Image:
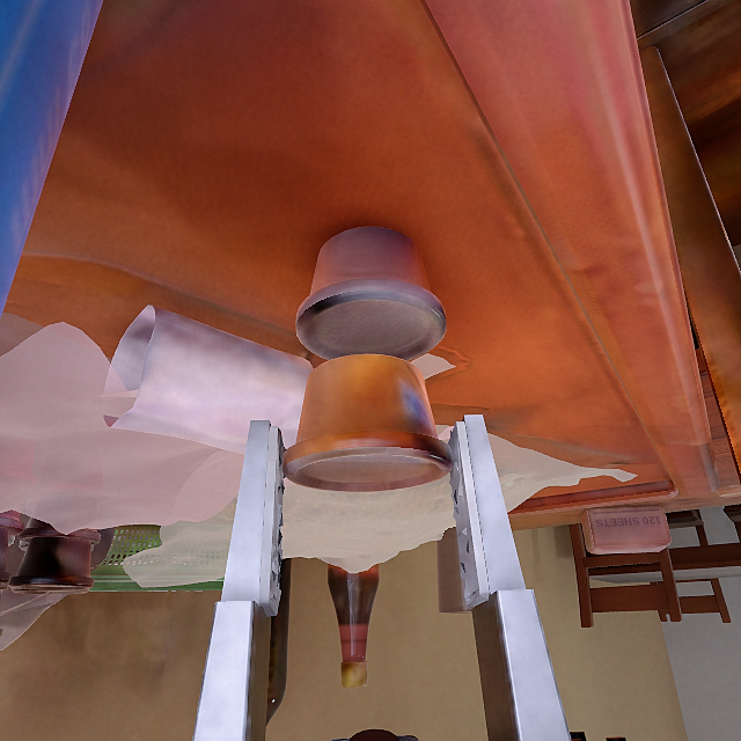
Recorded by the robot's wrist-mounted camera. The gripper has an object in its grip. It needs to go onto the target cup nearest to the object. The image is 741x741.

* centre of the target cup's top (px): [371, 335]
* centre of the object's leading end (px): [364, 377]
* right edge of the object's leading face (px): [422, 375]
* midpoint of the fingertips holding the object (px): [367, 435]
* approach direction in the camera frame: [-0.02, -0.90, 0.43]
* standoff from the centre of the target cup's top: 12.9 mm
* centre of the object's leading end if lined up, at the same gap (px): [372, 378]
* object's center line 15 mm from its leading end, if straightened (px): [365, 432]
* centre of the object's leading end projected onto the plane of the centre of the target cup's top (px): [364, 334]
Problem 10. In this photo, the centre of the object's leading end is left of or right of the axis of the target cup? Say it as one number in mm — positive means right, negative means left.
-2.0
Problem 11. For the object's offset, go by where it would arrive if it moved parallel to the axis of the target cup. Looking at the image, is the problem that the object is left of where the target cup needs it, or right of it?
It's left of it.
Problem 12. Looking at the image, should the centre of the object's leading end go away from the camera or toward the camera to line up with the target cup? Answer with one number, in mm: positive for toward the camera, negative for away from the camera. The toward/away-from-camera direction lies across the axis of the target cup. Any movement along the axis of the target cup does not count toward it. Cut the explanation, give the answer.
-0.5
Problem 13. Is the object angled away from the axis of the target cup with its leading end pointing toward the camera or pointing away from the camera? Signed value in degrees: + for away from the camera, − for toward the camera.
-1
